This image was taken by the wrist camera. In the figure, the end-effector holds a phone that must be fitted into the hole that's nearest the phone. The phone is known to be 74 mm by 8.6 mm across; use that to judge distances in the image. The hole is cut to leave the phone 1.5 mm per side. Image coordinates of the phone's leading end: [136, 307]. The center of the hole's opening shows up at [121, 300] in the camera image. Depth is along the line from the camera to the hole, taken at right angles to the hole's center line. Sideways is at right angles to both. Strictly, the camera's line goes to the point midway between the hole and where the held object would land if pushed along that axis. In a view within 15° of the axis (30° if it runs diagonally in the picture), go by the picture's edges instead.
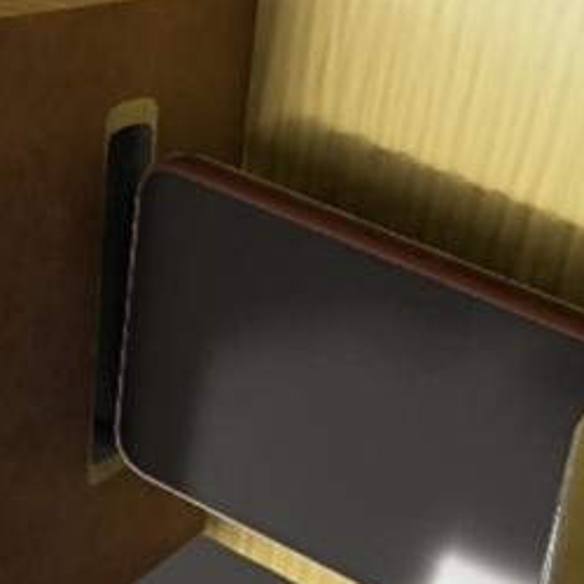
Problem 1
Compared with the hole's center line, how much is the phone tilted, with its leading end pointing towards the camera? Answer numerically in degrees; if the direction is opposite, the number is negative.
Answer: 2
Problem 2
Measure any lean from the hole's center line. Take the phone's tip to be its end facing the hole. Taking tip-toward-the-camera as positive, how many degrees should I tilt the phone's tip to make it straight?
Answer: -2 degrees
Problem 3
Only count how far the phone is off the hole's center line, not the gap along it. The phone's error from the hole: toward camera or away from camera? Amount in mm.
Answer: Away from camera, 2.6 mm.
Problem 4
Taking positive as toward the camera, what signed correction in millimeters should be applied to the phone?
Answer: +2.6 mm
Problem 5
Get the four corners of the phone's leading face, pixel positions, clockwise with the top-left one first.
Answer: [135, 165], [164, 156], [136, 430], [110, 447]
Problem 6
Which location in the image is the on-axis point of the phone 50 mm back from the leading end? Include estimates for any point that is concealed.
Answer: [340, 400]
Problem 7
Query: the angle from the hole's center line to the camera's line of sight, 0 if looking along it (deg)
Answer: 53°
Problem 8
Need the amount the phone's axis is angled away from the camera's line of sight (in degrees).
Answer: 56°
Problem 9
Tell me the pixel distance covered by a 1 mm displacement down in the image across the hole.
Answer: 5.1
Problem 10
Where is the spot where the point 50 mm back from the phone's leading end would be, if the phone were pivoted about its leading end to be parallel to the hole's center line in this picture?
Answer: [337, 398]
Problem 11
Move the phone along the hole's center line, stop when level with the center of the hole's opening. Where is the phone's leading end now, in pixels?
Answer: [128, 303]
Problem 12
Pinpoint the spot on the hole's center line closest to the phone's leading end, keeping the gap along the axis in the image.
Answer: [128, 304]
